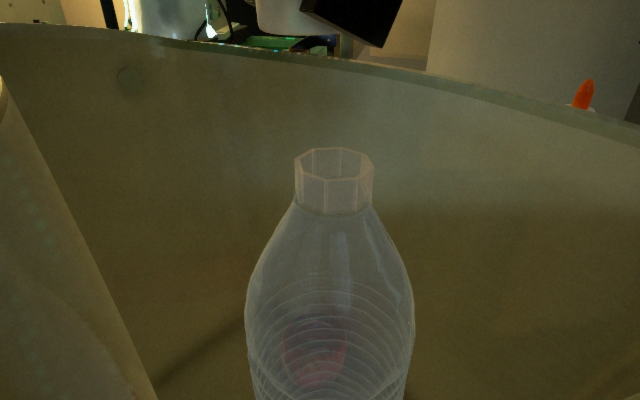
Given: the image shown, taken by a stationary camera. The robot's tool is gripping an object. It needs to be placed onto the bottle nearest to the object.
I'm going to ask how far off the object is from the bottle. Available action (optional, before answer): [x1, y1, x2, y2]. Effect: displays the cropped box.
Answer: [130, 0, 410, 280]
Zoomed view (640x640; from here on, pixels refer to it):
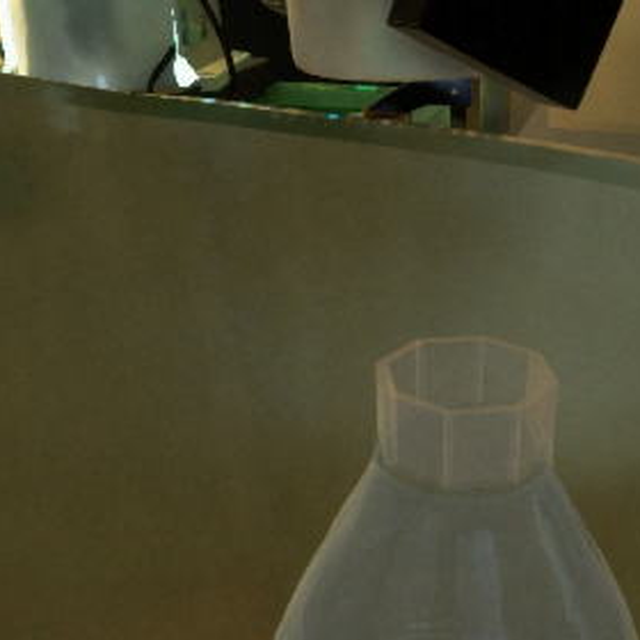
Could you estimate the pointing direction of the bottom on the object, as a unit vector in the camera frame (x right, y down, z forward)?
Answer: [0.03, 0.86, 0.51]
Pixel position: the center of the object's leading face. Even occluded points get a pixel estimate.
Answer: [417, 64]
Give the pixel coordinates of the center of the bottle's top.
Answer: [465, 372]
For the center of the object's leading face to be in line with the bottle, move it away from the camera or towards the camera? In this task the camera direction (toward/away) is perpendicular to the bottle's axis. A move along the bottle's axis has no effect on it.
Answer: towards
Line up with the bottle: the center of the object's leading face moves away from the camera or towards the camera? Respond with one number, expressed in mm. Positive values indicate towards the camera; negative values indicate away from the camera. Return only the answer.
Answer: +10.1
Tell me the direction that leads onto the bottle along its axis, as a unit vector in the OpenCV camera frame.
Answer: [-0.01, 0.85, 0.52]
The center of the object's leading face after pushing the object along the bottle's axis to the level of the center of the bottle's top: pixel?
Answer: [416, 338]
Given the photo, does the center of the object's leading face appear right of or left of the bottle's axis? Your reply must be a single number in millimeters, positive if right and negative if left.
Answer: -6.4
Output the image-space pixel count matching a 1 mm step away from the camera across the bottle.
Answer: 3.5
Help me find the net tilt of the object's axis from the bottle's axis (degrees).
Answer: 2 degrees
